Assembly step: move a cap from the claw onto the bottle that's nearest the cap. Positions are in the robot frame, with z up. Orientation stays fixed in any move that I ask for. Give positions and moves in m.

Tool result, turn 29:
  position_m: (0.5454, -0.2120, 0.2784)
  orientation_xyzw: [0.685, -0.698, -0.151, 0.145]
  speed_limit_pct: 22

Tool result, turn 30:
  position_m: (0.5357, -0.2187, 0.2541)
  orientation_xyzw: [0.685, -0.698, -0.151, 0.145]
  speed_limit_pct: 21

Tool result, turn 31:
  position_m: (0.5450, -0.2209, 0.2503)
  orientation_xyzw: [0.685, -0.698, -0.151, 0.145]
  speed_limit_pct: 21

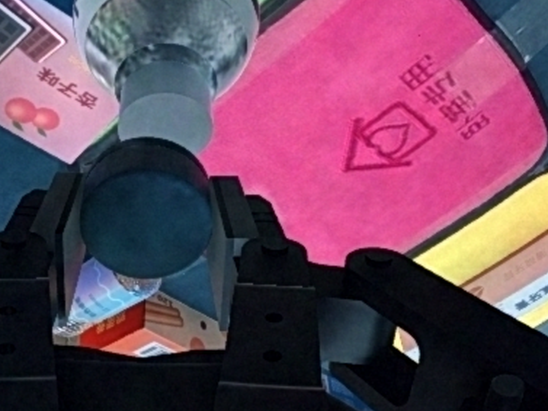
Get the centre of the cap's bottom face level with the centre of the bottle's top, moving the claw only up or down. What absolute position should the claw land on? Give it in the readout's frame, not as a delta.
(0.5450, -0.2209, 0.2259)
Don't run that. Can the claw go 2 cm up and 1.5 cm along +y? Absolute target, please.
(0.5450, -0.2059, 0.2703)
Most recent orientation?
[0.685, -0.698, -0.151, 0.145]
